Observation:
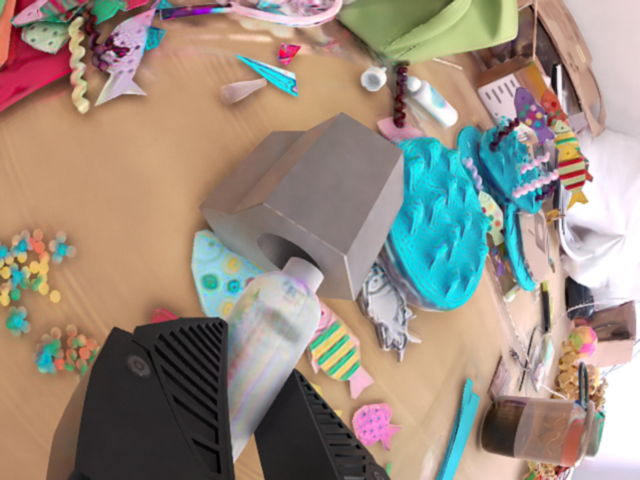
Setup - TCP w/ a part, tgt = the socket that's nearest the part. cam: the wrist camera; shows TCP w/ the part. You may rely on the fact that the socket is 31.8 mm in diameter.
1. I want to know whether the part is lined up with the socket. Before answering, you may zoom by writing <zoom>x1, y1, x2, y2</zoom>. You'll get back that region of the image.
<zoom>230, 190, 470, 430</zoom>
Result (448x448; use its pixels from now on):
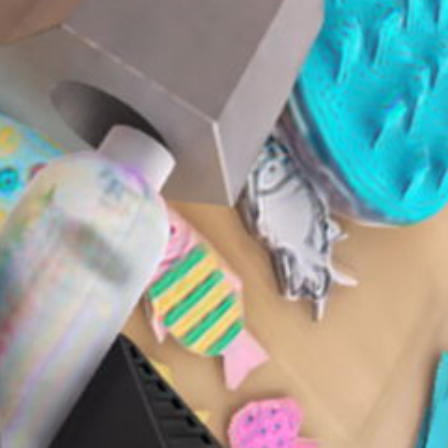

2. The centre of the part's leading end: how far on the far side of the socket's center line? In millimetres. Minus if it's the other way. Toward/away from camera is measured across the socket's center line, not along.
-5

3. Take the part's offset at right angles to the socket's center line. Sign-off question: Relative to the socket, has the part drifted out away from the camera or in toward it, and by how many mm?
In toward the camera, 5 mm

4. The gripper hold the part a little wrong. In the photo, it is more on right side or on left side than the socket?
Right side

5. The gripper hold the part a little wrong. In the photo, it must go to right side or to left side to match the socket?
Left side

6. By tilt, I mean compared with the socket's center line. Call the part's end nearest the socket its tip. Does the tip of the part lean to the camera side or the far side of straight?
It leans to the camera side, by 3°.

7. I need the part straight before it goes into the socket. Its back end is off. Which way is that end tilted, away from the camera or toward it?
Away from the camera.
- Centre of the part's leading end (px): (142,147)
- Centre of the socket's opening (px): (109,129)
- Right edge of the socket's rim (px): (168,167)
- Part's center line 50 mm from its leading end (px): (14,349)
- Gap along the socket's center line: 2 mm
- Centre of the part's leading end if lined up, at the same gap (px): (105,134)
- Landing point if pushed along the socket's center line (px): (146,141)
